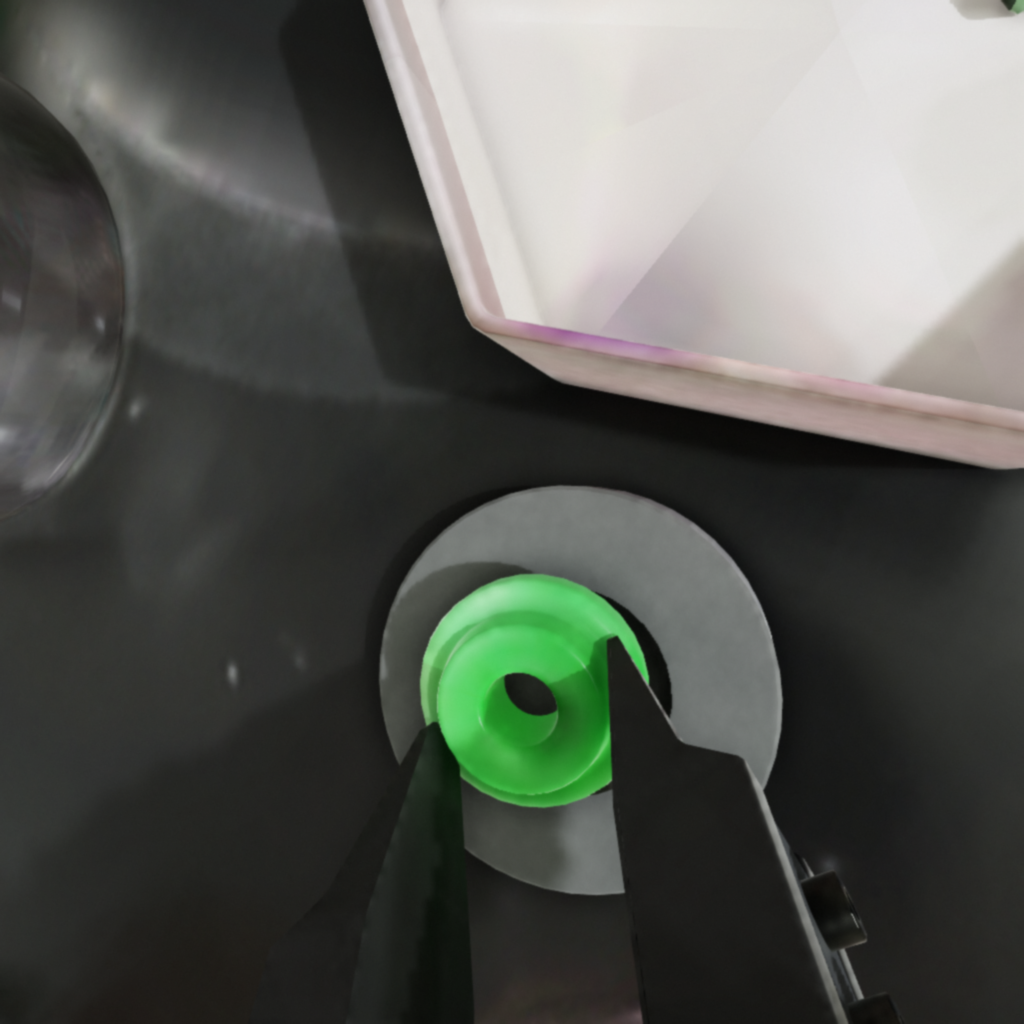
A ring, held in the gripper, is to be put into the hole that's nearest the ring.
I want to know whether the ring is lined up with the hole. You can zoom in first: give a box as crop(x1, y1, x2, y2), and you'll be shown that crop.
crop(240, 370, 770, 900)
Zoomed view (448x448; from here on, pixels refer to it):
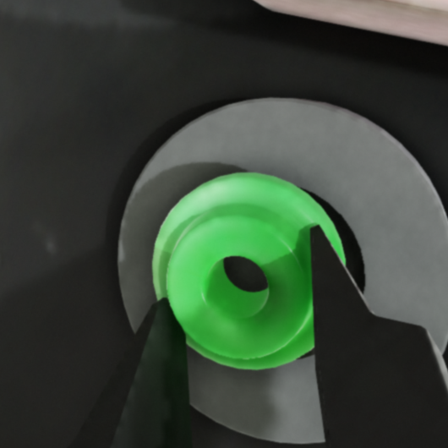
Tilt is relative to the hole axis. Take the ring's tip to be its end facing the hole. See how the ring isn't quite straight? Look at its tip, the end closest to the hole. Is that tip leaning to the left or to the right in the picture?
Left
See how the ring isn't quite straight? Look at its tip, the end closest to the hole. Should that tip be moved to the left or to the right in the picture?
Right
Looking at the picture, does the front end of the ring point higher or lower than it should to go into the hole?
higher
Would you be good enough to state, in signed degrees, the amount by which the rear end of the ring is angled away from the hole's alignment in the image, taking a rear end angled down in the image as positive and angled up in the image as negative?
+3°
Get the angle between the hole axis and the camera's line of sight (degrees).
19
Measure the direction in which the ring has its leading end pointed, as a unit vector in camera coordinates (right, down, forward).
[0.22, -0.07, 0.97]
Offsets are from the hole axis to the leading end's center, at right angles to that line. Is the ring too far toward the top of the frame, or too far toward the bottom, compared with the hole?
Too far toward the top
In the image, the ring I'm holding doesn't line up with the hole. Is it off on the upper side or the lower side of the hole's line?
upper
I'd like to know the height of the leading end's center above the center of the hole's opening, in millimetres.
14
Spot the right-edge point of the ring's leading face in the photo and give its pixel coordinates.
[346, 269]
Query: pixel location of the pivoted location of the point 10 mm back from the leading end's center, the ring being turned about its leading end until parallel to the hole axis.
[235, 279]
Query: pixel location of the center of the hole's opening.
[274, 271]
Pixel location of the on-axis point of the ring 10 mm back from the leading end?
[239, 282]
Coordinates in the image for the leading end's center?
[251, 264]
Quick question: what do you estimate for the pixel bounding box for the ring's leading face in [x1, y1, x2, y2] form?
[162, 171, 345, 355]
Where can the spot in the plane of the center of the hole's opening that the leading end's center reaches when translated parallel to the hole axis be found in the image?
[269, 247]
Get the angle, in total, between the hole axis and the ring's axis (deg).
5
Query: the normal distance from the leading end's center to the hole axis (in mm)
5
